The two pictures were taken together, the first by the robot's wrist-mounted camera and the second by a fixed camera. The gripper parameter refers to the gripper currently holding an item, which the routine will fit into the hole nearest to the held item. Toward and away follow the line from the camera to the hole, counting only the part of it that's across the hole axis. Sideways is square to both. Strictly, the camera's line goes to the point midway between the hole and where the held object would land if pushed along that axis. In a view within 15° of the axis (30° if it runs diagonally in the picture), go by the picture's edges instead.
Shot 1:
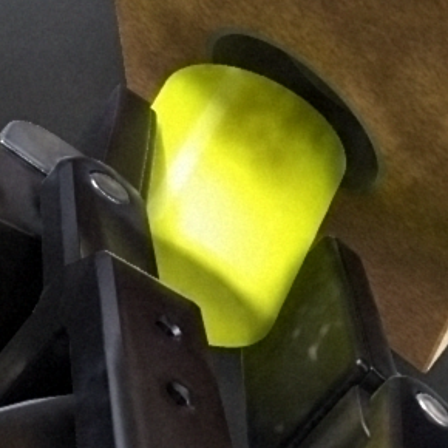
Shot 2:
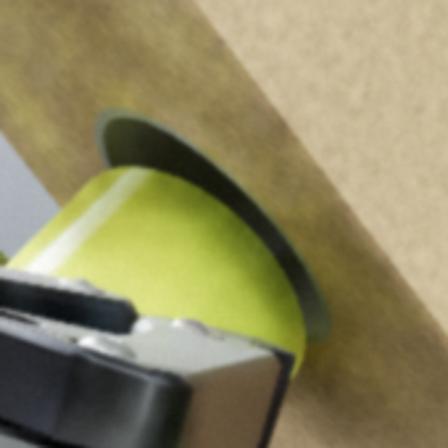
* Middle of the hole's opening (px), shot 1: x=292, y=113
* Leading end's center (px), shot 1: x=253, y=131
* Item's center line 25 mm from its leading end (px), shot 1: x=182, y=265
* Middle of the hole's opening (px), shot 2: x=211, y=227
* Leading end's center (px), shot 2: x=189, y=280
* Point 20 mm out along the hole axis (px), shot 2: x=85, y=353
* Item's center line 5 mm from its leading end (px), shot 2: x=163, y=308
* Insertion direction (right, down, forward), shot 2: [0.66, -0.67, 0.34]
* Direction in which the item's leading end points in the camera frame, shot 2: [0.55, -0.59, 0.59]
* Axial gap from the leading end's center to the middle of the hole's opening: 4 mm
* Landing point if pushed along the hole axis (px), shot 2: x=216, y=253
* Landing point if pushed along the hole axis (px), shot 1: x=271, y=112
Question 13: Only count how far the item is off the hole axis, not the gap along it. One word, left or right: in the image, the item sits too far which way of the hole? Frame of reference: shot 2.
right
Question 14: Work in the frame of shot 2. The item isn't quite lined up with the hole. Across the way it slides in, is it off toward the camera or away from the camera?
away
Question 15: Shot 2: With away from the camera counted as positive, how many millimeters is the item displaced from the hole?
5 mm
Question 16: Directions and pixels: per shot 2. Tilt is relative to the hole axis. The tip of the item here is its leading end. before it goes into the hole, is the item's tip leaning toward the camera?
no
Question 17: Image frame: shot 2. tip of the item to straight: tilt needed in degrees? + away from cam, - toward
-16°
